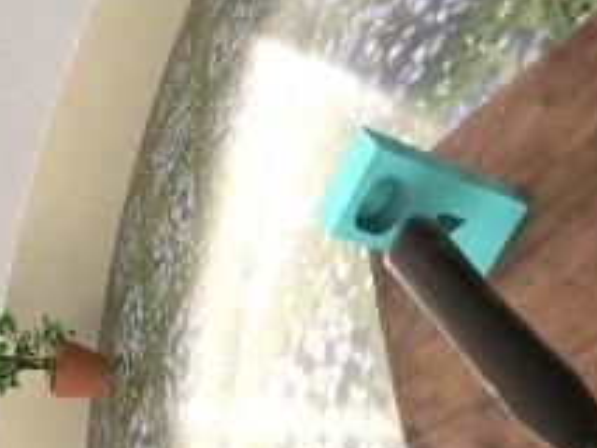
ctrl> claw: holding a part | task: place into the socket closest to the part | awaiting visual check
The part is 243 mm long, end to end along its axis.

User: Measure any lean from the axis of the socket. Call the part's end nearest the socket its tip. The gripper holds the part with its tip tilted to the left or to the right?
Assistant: The tip is tilted to the left.

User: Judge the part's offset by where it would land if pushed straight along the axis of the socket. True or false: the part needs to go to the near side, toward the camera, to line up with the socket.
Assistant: True
